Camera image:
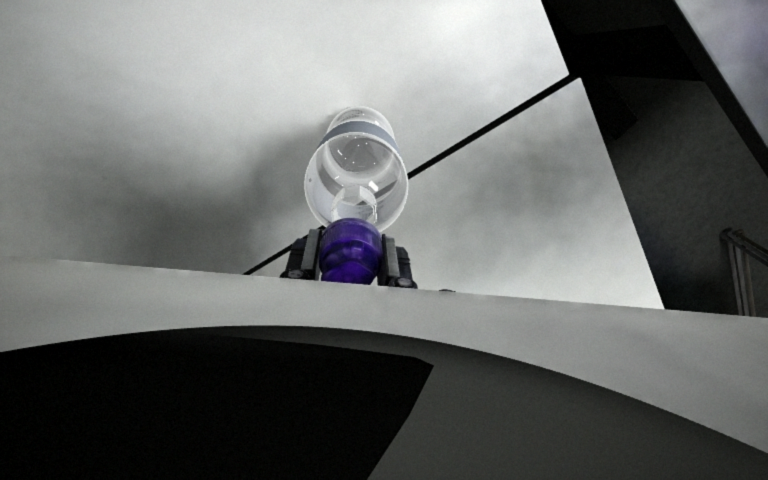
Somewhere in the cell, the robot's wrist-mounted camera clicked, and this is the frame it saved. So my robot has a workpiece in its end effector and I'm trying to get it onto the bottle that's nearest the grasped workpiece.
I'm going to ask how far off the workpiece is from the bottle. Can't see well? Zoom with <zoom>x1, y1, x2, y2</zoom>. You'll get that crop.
<zoom>270, 180, 400, 310</zoom>
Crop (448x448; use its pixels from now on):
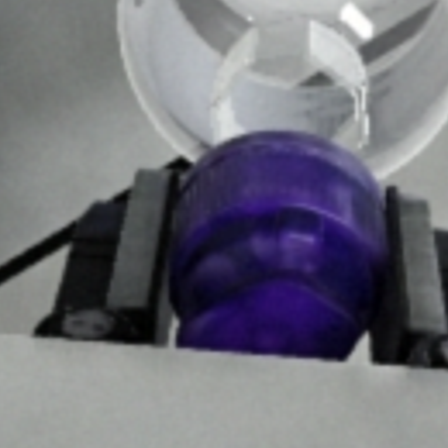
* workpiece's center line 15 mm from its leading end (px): (276, 283)

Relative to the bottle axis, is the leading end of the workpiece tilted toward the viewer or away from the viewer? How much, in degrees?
12° toward

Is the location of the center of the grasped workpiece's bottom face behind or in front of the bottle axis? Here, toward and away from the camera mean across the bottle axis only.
behind
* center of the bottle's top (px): (287, 128)
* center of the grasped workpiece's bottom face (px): (280, 218)
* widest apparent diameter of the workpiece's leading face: 214 px
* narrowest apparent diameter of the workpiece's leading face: 173 px
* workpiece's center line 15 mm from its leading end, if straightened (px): (276, 265)
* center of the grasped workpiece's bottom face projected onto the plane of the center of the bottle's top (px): (286, 153)

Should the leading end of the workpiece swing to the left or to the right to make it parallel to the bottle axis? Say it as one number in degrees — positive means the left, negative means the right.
-1

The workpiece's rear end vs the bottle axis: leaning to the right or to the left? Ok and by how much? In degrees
1° right
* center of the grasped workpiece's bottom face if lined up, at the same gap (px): (282, 192)
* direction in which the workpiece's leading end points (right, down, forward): [-0.03, -0.60, 0.80]
